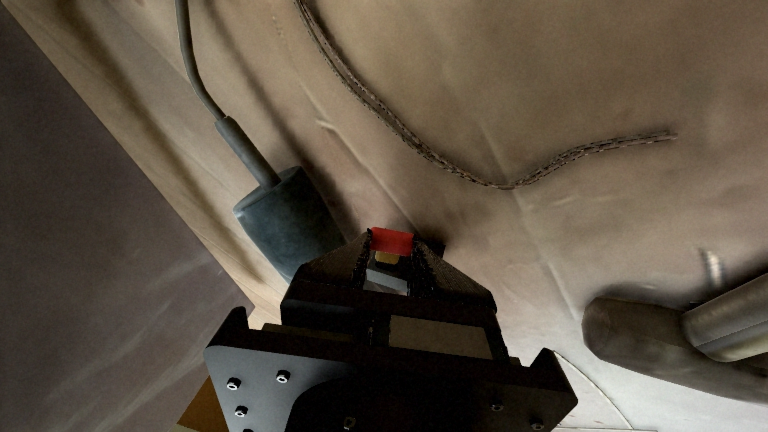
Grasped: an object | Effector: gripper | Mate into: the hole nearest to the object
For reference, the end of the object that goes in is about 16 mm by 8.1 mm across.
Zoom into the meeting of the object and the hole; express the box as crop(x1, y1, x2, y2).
crop(330, 210, 430, 310)
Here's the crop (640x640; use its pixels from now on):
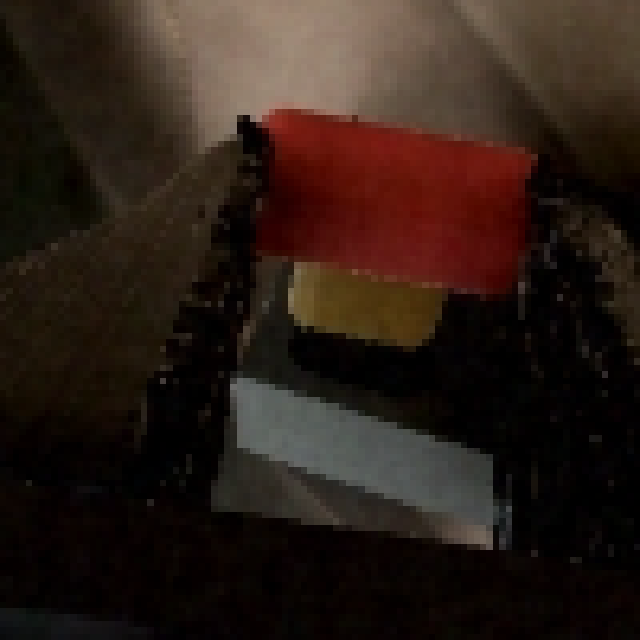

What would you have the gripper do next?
Tilt the object's rear end 6 degrees left and 5 degrees to the far side, pivoting on its leading end. Turn it 12 degrees clockwise, as seen from its rear end. Shift the object 2.0 mm to the far side. Then slide it straight in.

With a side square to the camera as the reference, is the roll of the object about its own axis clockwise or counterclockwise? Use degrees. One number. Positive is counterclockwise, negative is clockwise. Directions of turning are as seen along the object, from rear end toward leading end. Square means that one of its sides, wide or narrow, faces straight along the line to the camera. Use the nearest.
5

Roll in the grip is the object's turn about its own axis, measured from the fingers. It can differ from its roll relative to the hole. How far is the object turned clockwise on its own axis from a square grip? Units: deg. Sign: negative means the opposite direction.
2
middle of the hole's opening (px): (362, 351)
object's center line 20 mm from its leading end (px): (384, 221)
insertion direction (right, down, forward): [-0.01, 0.67, 0.74]
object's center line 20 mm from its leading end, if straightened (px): (364, 205)
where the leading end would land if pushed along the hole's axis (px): (360, 366)
